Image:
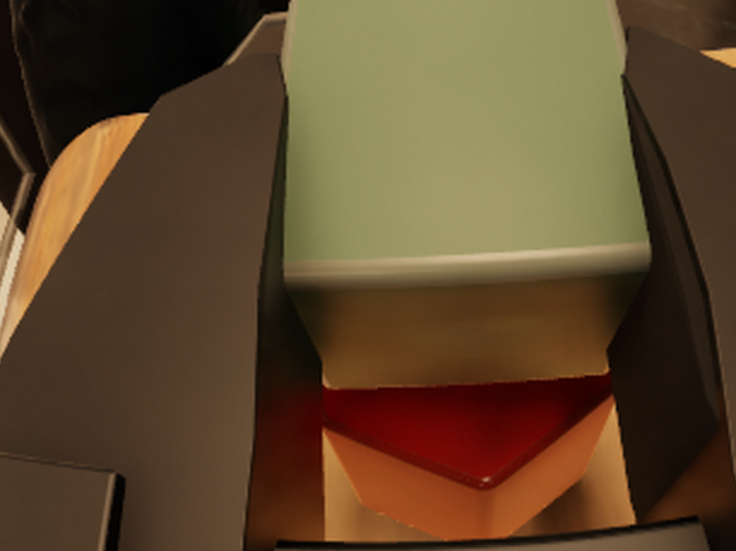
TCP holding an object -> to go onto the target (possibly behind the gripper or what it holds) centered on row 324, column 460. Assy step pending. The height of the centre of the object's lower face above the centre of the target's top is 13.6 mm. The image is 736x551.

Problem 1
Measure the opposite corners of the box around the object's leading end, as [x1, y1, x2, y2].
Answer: [322, 143, 612, 391]
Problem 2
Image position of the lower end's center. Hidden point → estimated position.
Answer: (460, 260)
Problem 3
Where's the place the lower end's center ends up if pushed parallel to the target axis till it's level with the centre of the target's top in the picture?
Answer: (464, 322)
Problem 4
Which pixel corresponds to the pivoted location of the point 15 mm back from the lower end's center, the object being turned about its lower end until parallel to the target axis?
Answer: (455, 169)
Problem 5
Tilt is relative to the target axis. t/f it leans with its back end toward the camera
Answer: true
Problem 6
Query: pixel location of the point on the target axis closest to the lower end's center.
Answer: (455, 263)
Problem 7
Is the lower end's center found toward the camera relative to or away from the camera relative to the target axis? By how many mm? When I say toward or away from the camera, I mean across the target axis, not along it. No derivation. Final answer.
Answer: 0.3 mm away
